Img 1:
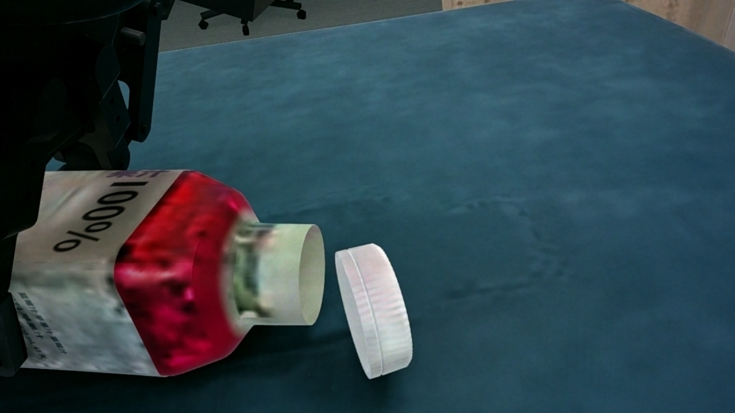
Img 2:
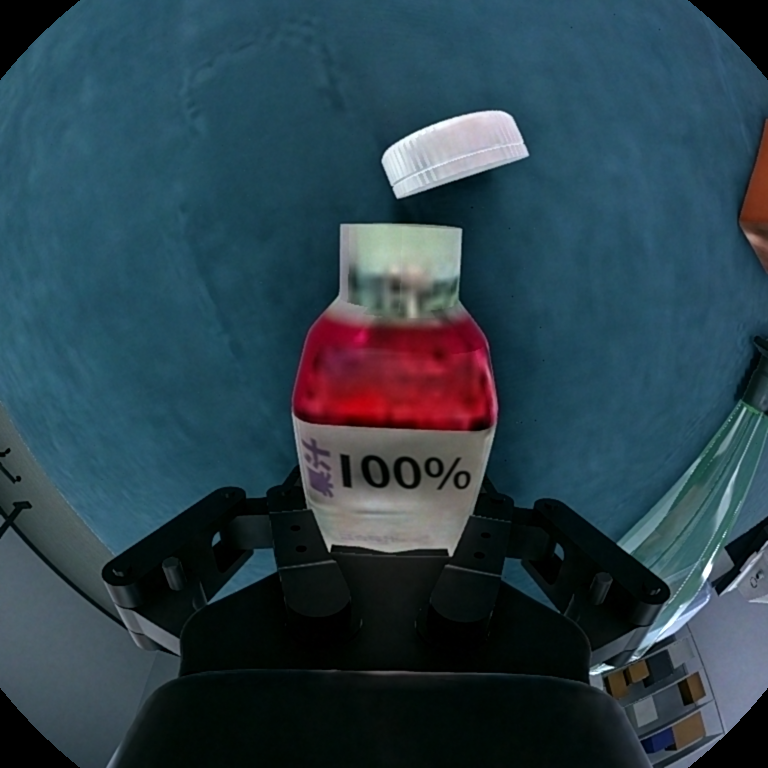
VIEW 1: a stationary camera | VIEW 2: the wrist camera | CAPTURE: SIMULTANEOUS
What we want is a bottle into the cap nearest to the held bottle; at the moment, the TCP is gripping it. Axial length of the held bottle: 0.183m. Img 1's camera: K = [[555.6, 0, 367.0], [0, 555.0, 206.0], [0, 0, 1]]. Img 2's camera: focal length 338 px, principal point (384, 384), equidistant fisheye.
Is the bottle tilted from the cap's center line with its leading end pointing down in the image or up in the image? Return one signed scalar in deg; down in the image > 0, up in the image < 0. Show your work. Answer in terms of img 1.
Leading end at (314, 274)
50 mm back along its center line: (175, 271)
If it were straight, that would be at (160, 313)
The difference has a component of 40.7 px up in the image
At about 3.01 px/mm, that's 40.7 / 3.01 = 13.5 mm
Its tail end leans asin(13.5 / 50) = 16° that way, so its leading end points down in the image
=> 16

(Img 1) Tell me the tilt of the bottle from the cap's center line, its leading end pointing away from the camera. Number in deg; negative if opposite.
-18

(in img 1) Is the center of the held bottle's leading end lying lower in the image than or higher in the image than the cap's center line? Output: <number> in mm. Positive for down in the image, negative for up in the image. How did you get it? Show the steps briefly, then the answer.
Leading end at (314, 274), cap at (352, 314)
Gap along the axis ≈ 7.6 mm
Pushed straight in, it lands at (336, 268)
Its miss has a component of 48.3 px up in the image
Scale that way ≈ 3.16 px/mm
Offset = 48.3 / 3.16 = 15.3 mm
=> -15.3

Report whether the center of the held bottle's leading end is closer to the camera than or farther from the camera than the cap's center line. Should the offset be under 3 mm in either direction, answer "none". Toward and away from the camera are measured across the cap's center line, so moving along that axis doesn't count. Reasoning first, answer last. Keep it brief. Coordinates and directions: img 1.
Img 1: leading end at (314, 274), cap at (352, 314)
Img 2: leading end at (401, 223), cap at (462, 174)
Let g be the gap along the axis, d the offset away from img 1's camera, and s the offset downward in img 1
s ≈ -15.3 mm
In img 1 it looks 9.0 mm out along the axis: 1.0 g + 0.1 d = 9.0
In img 2 it looks -20.6 mm across the axis (right is positive): -0.87 d + 0.5 s = -20.6
Solving: g = 7.5 mm, d = 14.9 mm
=> farther

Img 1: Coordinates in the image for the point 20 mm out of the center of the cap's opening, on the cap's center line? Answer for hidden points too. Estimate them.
(288, 331)

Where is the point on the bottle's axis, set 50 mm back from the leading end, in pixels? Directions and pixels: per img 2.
(395, 382)

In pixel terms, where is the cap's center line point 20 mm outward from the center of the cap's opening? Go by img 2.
(485, 239)

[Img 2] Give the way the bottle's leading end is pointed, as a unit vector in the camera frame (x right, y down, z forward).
[0.02, -0.87, -0.49]

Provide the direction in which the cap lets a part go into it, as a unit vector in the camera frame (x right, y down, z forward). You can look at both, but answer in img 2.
[-0.38, -0.82, -0.43]

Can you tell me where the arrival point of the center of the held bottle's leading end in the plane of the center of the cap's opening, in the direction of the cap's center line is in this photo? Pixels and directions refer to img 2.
(390, 199)

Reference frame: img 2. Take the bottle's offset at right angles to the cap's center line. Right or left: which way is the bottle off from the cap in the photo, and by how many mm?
Left, 21.1 mm

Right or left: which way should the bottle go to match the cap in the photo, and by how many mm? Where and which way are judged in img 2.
Right, 21.1 mm
